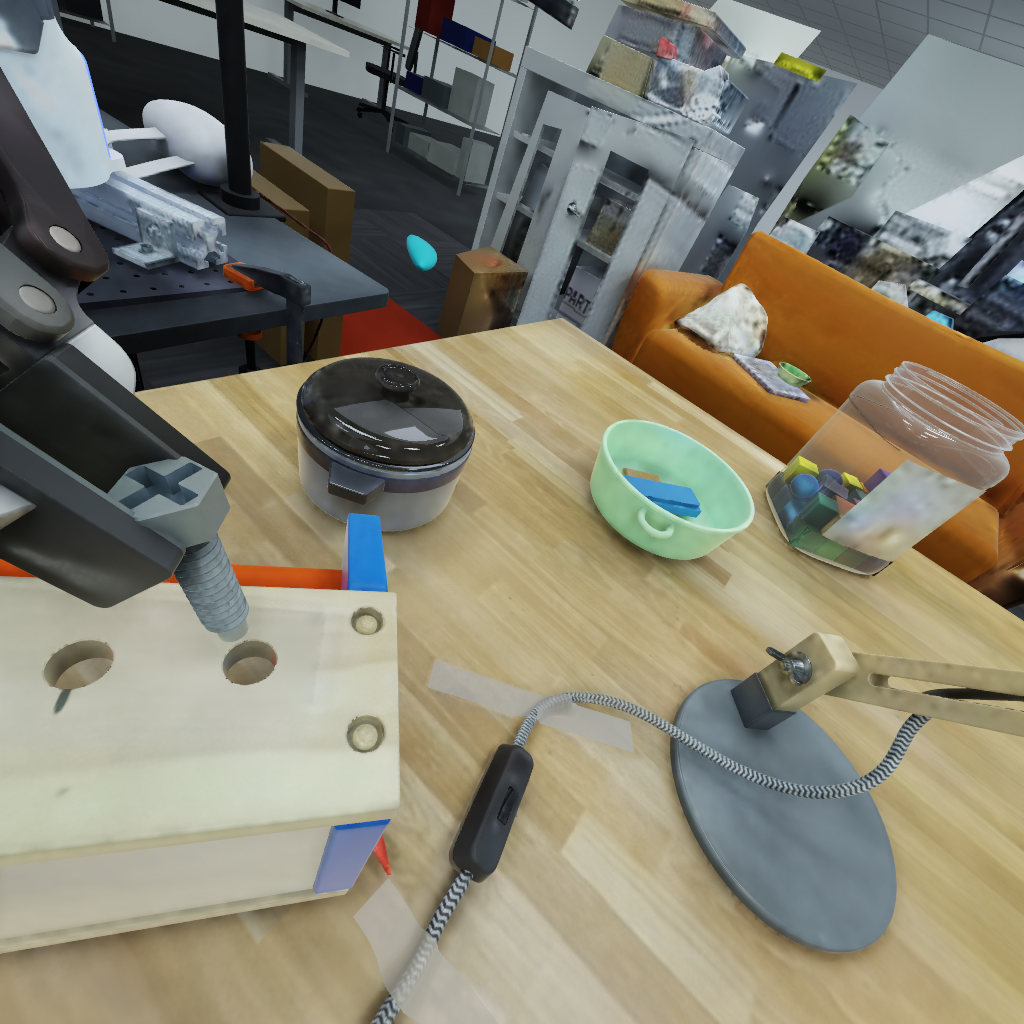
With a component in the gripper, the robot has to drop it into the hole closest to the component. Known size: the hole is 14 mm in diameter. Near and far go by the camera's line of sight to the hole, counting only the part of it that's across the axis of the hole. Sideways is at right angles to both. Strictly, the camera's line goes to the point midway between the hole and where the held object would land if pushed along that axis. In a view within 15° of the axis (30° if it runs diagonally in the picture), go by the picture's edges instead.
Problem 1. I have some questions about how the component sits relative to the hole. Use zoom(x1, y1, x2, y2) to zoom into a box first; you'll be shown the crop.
zoom(120, 540, 330, 750)
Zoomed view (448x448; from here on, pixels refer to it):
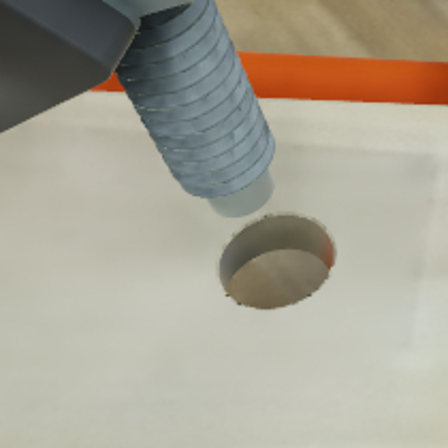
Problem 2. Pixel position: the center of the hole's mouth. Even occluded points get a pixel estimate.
(277, 259)
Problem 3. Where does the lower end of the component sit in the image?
(243, 194)
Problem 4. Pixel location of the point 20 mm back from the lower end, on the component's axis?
(194, 95)
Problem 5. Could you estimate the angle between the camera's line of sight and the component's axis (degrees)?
39
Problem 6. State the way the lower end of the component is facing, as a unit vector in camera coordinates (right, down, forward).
[-0.11, 0.73, 0.68]
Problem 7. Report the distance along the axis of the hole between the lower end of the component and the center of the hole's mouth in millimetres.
16.8 mm
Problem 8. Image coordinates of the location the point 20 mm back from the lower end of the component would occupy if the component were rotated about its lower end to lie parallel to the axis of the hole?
(234, 101)
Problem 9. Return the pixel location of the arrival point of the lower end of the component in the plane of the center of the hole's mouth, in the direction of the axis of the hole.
(249, 259)
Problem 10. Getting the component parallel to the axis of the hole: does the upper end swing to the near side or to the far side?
near side
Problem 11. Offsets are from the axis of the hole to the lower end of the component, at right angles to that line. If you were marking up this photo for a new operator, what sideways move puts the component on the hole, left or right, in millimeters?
Right, 3.3 mm
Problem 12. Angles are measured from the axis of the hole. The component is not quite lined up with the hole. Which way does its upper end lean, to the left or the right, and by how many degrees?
To the left, 11°
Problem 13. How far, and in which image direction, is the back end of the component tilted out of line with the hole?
11° to the left
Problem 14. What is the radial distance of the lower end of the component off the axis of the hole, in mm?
3.4
